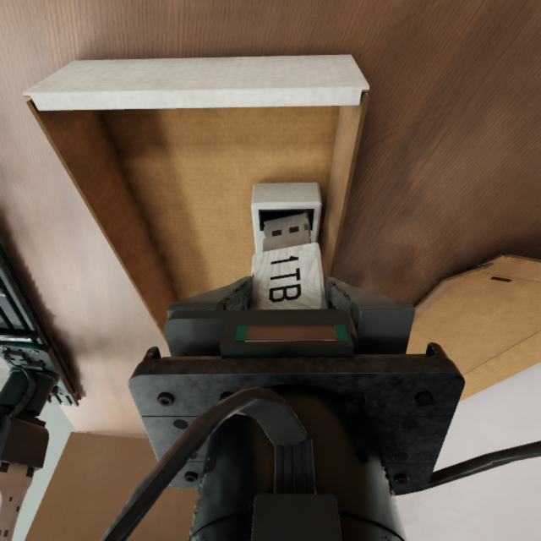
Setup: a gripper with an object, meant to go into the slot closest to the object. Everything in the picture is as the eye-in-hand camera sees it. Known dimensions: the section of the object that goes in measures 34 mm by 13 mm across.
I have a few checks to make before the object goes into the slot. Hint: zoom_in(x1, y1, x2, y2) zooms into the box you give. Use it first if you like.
zoom_in(230, 190, 370, 330)
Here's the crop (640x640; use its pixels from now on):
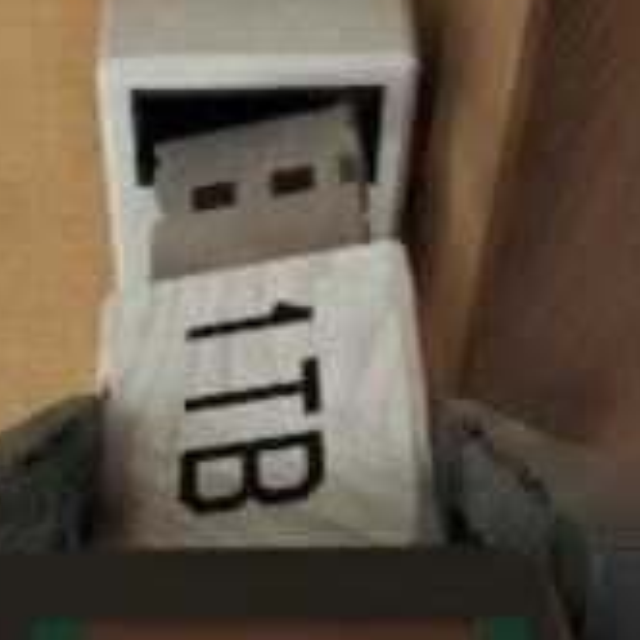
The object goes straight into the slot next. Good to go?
Not yet. Turn the object 14° clockwise, as seen from its rear end. Then push it straight in.
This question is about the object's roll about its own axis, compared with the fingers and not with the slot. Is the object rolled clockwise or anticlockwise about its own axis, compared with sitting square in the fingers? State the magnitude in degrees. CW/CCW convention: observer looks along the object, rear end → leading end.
Anticlockwise, 12°
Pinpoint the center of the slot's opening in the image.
(256, 138)
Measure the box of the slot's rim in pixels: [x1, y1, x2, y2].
[141, 94, 372, 179]
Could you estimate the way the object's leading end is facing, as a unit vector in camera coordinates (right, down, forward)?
[0.02, -0.75, 0.66]
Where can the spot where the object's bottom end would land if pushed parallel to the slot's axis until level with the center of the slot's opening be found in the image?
(260, 138)
